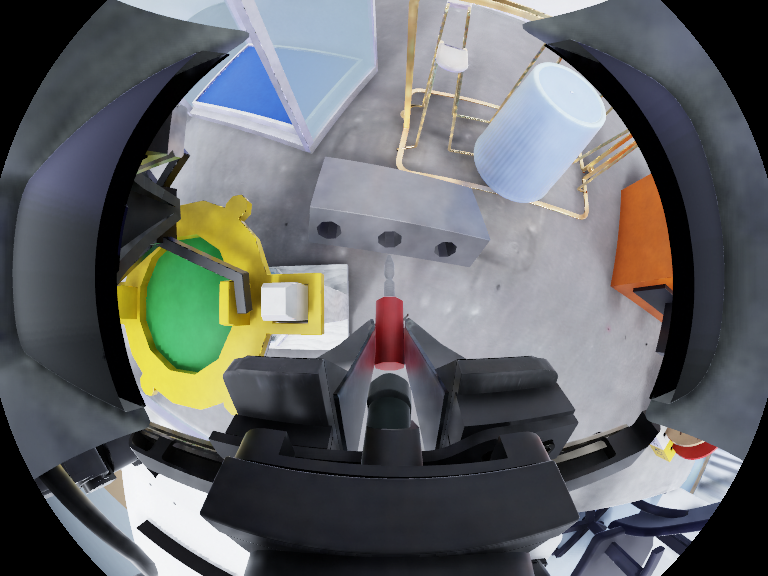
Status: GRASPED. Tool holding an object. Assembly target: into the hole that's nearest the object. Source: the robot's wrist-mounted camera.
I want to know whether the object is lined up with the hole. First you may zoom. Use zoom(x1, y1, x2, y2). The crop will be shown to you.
zoom(310, 180, 460, 330)
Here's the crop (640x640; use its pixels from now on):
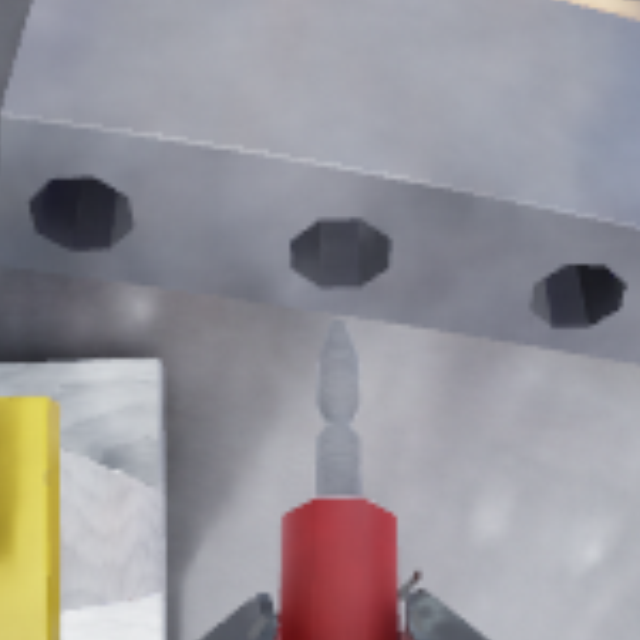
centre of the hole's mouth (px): (340, 254)
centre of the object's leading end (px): (337, 324)
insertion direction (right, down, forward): [-0.01, -0.83, 0.56]
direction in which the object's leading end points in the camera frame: [0.01, -0.84, 0.55]
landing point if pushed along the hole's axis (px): (335, 231)

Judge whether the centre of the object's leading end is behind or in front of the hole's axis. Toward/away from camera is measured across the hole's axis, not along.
in front
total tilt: 1.1°
